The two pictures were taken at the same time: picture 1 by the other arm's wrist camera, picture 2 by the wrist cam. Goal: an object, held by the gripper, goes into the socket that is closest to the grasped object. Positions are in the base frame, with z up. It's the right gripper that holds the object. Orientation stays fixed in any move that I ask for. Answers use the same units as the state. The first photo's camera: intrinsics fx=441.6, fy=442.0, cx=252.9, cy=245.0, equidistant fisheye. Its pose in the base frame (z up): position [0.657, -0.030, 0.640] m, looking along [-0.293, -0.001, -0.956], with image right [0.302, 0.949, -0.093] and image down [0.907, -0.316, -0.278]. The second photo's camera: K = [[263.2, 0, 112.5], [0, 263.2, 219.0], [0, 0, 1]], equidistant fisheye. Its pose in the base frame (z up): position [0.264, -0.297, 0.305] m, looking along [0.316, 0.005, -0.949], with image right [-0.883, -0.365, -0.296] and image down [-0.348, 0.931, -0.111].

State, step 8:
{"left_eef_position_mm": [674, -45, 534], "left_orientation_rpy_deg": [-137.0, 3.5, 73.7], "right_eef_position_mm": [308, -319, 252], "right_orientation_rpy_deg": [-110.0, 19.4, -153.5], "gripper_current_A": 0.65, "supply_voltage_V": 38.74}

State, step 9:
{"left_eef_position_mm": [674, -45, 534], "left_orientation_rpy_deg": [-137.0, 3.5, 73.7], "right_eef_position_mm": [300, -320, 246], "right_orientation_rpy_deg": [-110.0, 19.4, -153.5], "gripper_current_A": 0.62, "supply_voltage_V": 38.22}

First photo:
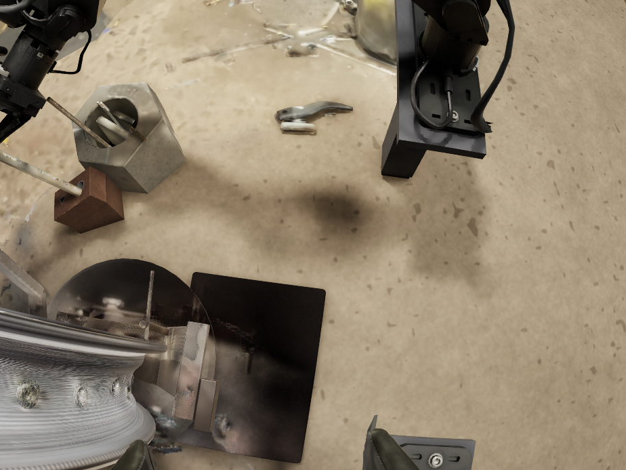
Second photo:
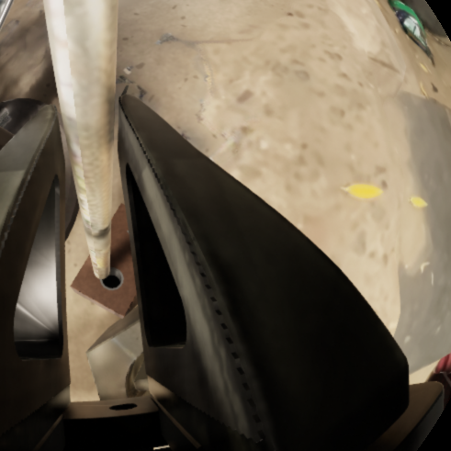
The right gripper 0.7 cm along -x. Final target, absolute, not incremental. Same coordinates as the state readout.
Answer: [293, -320, 246]
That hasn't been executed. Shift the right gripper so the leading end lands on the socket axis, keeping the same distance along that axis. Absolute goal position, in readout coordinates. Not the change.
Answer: [290, -318, 245]
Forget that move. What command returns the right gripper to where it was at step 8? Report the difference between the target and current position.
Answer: [8, 1, 6]
